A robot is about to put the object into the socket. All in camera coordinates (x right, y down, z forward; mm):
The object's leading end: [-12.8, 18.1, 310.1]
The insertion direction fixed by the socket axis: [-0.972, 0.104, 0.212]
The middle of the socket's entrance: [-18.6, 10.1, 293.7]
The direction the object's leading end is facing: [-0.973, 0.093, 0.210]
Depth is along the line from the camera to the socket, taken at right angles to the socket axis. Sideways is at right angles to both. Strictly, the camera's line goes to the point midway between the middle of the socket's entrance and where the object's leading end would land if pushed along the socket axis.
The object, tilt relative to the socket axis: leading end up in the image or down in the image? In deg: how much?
Up, 1 degree

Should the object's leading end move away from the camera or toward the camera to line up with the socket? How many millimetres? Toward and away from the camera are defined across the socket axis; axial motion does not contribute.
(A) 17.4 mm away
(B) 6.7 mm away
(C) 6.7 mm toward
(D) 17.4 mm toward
D

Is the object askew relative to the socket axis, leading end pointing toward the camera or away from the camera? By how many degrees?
0 degrees

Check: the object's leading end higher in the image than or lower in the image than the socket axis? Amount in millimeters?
Lower, 7.9 mm
